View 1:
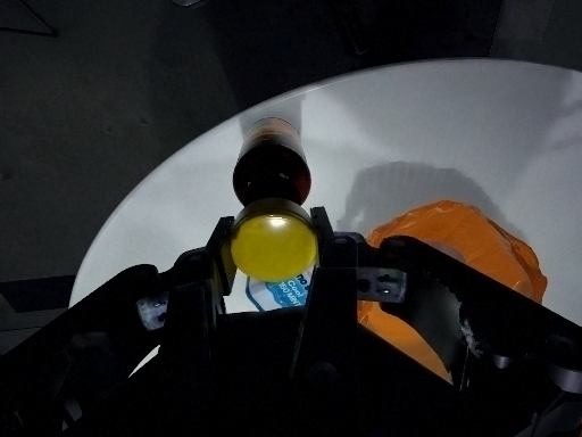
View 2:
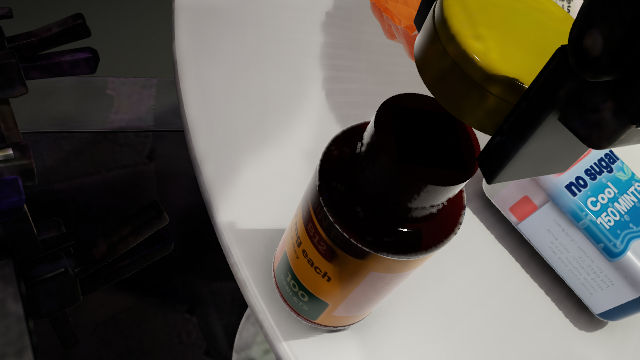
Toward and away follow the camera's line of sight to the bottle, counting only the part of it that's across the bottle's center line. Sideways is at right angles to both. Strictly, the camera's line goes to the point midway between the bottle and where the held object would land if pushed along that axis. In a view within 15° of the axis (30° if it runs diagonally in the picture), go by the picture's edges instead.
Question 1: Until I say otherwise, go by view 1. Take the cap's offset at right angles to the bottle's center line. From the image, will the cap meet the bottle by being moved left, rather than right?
Yes
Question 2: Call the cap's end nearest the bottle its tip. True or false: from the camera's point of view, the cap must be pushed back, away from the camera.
False
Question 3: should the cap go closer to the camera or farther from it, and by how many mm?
closer to the camera, 4 mm
